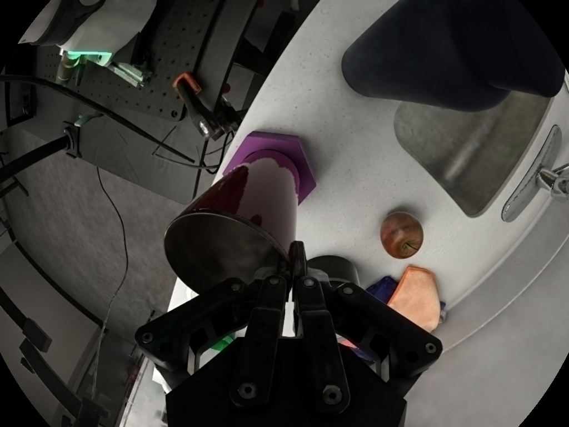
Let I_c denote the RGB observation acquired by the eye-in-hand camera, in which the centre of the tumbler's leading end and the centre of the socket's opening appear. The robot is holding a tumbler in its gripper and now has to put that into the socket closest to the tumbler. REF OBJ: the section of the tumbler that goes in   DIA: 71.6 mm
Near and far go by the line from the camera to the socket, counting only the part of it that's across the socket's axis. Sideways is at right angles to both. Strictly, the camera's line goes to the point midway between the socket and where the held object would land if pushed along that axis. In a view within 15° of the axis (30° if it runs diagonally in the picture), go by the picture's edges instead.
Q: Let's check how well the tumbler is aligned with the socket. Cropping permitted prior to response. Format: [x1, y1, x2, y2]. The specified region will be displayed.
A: [160, 80, 400, 320]
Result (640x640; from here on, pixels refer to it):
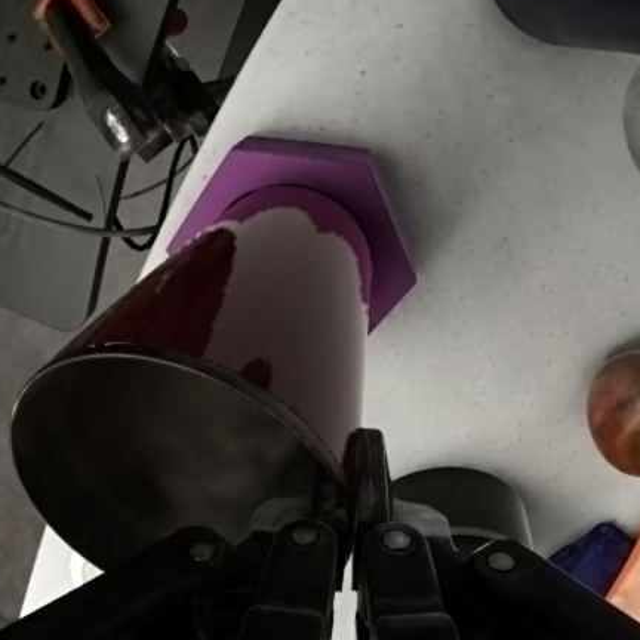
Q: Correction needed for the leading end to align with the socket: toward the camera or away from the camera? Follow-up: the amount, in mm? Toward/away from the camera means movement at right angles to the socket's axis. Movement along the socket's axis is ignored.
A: away, 3.3 mm
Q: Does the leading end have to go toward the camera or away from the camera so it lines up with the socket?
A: away
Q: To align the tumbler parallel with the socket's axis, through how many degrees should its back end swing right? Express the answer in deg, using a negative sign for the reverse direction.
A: 3
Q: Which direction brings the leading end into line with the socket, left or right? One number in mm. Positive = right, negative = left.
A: -0.7
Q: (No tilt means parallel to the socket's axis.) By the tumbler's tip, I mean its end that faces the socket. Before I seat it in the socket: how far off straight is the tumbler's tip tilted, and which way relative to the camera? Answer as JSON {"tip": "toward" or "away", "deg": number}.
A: {"tip": "toward", "deg": 3}
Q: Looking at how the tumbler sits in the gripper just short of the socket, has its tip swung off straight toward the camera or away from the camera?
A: Its tip has swung 3° toward the camera.
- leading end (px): [290, 262]
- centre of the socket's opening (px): [288, 264]
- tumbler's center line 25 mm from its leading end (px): [277, 288]
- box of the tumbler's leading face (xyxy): [214, 185, 370, 331]
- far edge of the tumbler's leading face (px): [266, 325]
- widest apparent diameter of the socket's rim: 167 px
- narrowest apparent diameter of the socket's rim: 153 px
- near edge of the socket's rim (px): [318, 189]
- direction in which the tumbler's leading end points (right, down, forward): [0.15, -0.54, 0.83]
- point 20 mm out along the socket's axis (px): [281, 283]
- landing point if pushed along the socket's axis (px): [292, 258]
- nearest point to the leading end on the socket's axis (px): [286, 268]
